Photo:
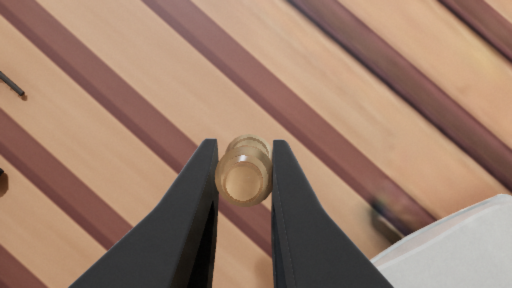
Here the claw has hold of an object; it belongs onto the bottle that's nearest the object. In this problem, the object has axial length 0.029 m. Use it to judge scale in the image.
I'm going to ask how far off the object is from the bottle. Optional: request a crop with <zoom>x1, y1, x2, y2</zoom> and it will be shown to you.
<zoom>170, 110, 290, 230</zoom>
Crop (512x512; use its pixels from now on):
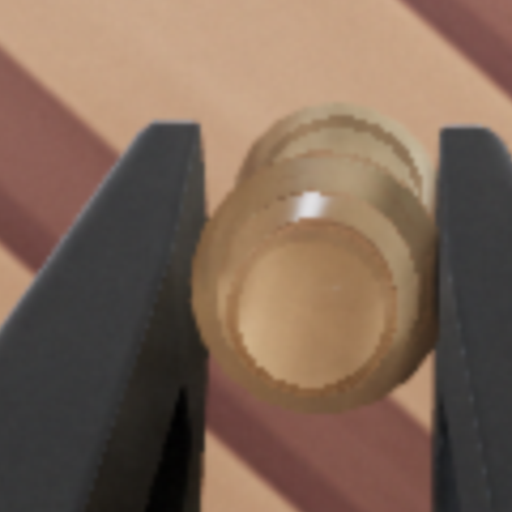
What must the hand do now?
Swing the object's back end 5° up in the image, pivoting on its lower end. Shift the object 0.8 mm right and 4.0 mm up in the image. Then slide it straight on.
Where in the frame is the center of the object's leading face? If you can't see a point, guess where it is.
(325, 267)
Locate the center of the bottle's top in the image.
(339, 201)
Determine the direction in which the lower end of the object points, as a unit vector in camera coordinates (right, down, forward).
[0.01, -0.02, 1.00]
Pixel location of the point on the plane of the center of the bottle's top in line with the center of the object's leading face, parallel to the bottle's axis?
(325, 267)
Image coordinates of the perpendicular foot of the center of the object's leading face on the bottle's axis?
(339, 199)
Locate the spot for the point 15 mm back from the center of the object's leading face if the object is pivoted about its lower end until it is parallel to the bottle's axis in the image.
(325, 265)
